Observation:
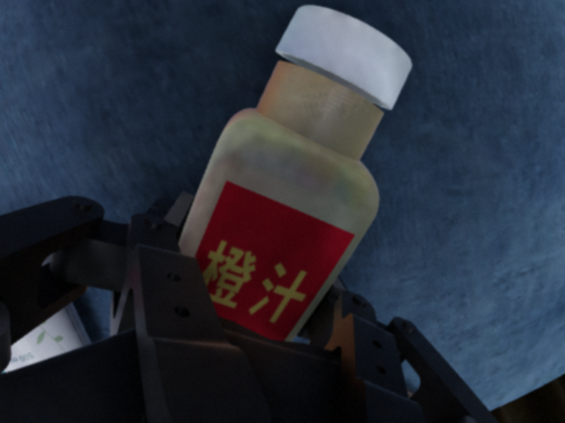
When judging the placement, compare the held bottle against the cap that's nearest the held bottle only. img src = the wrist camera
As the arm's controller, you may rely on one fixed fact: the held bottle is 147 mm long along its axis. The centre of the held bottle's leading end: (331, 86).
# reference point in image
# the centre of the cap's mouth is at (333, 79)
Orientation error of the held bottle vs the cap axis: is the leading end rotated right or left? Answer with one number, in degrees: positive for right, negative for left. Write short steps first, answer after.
Leading end at (331, 86)
50 mm back along its center line: (262, 225)
If it were straight, that would be at (262, 222)
The difference has a component of 1.7 px right
At about 2.96 px/mm, that's 1.7 / 2.96 = 0.6 mm
Its rear end leans asin(0.6 / 50) = 1° that way, so its leading end points left
Answer: -1

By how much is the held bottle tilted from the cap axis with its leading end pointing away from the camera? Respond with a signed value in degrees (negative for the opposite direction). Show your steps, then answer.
Leading end at (331, 86)
50 mm back along its center line: (262, 225)
If it were straight, that would be at (262, 222)
The difference has a component of 3.0 px towards the camera
At about 1.24 px/mm, that's 3.0 / 1.24 = 2.4 mm
Its rear end leans asin(2.4 / 50) = 3° that way, so its leading end points away from the camera
Answer: 3
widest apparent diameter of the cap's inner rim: 116 px
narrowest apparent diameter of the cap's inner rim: 8 px
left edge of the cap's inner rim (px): (281, 54)
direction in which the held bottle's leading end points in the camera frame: [0.40, -0.82, -0.41]
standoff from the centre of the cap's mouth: 2.7 mm
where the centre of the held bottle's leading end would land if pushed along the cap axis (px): (335, 79)
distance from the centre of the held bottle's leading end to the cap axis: 2.6 mm
